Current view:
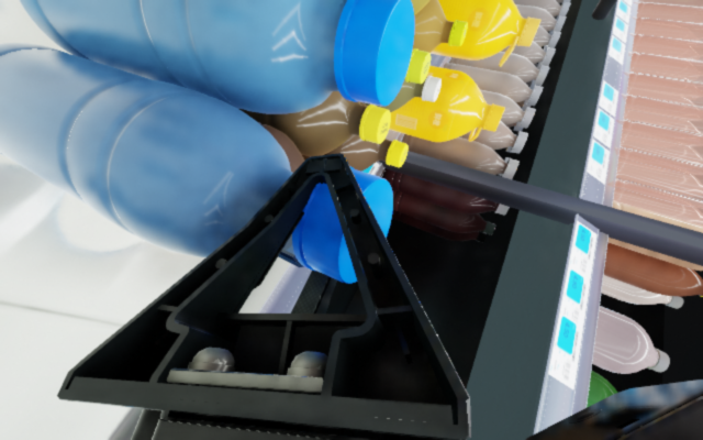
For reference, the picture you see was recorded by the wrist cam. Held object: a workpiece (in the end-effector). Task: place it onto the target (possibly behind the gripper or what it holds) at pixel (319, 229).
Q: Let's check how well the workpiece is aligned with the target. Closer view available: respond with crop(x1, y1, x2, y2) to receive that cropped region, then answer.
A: crop(220, 100, 420, 300)
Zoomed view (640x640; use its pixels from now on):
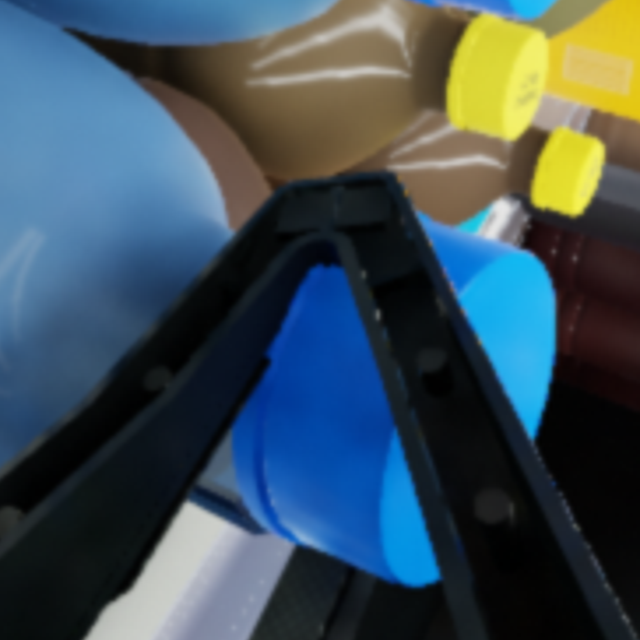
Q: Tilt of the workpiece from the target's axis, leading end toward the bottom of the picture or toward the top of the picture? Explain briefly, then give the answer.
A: Leading end at [351, 375]
10 mm back along its center line: [418, 400]
If it were straight, that would be at [421, 404]
The difference has a component of 2.6 px toward the top of the picture
At about 8.22 px/mm, that's 2.6 / 8.22 = 0.3 mm
Its rear end leans asin(0.3 / 10) = 2° that way, so its leading end points toward the bottom of the picture
So: down
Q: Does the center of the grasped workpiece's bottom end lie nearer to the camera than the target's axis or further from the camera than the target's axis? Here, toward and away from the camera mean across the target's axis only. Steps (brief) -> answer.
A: Leading end at [351, 375], target at [318, 412]
Gap along the axis ≈ 5.6 mm
Pushed straight on, it lands at [314, 359]
Its miss has a component of 24.9 px nearer to the camera
Scale that way ≈ 3.24 px/mm
Offset = 24.9 / 3.24 = 7.7 mm
So: nearer
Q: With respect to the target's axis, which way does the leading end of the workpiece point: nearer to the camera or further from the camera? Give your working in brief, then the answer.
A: If it were straight, the workpiece would be seen about 67° from end-on
It's seen about 59° from end-on
Its rear end leans 67 - 59 = 8° nearer to the camera, so its leading end points further from the camera
So: further
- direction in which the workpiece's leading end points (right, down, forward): [-0.84, -0.30, 0.44]
